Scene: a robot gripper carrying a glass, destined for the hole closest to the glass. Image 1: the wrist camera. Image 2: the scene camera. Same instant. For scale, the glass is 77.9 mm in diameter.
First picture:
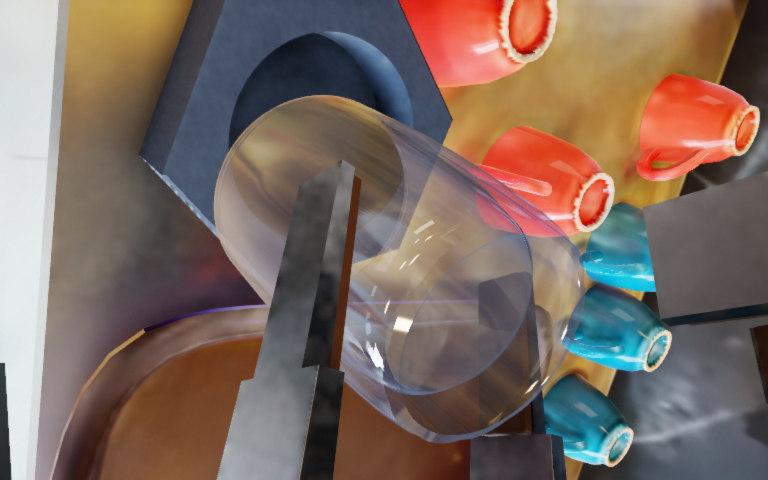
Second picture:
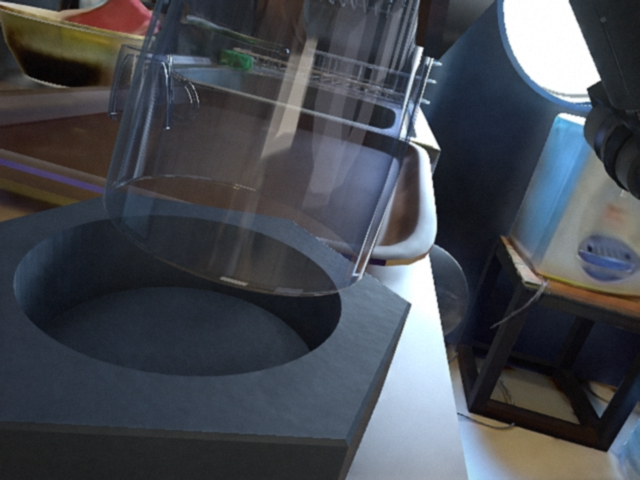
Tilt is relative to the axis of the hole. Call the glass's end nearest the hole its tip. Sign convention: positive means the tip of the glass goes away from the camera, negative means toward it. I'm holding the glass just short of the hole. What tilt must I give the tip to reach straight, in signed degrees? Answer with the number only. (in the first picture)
-4.9

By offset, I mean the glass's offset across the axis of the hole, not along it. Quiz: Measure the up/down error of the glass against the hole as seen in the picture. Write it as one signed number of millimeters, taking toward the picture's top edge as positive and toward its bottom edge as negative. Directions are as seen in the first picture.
-21.7 mm

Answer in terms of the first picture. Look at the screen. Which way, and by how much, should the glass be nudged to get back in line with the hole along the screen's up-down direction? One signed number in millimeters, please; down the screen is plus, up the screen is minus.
-21.7 mm

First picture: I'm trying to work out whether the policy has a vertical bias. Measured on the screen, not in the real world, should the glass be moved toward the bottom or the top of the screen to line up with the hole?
Top

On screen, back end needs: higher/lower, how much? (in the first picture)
Higher, 3.9°

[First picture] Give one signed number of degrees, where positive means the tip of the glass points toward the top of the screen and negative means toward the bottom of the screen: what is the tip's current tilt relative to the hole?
3.9
